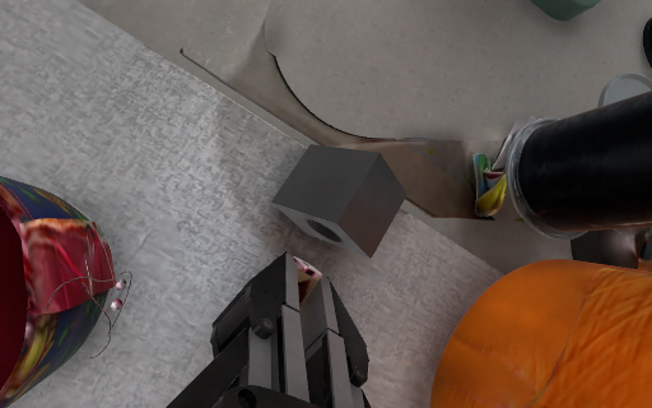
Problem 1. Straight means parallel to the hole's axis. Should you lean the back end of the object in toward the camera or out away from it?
toward
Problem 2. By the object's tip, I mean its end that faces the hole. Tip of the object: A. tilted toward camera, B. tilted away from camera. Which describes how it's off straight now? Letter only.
A
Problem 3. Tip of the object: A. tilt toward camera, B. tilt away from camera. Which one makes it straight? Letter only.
B
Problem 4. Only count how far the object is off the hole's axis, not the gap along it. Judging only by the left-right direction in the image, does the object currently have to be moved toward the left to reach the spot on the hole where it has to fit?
Yes
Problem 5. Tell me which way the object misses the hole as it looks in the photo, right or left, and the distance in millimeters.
Right, 2 millimeters
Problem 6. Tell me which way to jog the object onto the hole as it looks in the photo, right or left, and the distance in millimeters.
Left, 2 millimeters
